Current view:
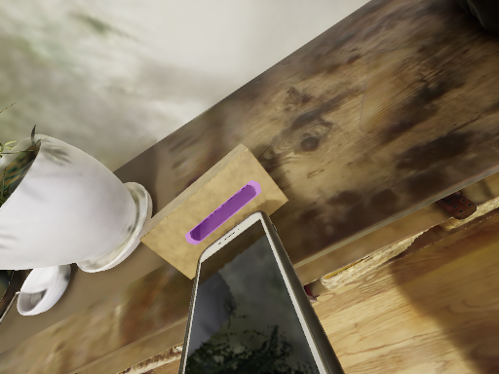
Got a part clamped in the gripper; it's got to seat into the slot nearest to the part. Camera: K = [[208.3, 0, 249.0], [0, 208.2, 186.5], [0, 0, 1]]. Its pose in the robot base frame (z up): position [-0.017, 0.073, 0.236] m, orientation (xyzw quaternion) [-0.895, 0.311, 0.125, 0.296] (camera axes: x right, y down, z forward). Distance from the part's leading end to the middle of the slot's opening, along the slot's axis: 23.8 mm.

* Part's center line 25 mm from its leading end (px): (233, 248)

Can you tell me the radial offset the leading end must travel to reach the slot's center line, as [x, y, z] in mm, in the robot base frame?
[0.4, 4.8, 8.0]
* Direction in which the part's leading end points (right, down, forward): [-0.12, -0.30, 0.94]
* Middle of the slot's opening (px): (223, 213)
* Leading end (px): (232, 232)

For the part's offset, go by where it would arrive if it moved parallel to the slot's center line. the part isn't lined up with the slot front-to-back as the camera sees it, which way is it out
back, away from the camera

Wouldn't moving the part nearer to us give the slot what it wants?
Yes

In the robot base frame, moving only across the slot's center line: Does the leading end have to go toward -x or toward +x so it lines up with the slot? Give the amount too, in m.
0.000 m

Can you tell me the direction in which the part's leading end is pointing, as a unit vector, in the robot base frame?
[0.06, 0.83, -0.56]

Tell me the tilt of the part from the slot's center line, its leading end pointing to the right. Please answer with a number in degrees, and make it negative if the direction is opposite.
4.5

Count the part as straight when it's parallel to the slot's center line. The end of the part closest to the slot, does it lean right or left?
It leans right.
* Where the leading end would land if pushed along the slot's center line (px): (229, 220)
